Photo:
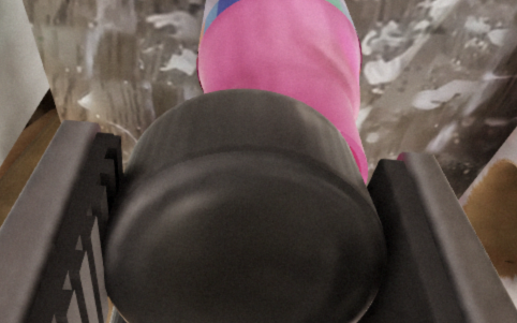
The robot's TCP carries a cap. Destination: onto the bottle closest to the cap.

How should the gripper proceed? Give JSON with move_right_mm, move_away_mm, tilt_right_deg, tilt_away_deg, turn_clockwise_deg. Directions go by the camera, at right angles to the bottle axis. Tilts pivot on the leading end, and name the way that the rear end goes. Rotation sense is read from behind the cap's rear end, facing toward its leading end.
{"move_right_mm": 8.2, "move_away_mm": 8.3, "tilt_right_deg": -2, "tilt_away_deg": 12, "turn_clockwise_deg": 0}
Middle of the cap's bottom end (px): [241, 194]
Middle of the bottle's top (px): [289, 179]
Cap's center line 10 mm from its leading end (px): [242, 238]
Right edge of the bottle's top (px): [368, 176]
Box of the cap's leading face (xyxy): [125, 87, 357, 278]
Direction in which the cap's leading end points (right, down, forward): [-0.01, -0.46, 0.89]
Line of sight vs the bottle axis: 46°
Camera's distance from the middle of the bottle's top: 8.5 cm
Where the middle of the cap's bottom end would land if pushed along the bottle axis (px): [241, 148]
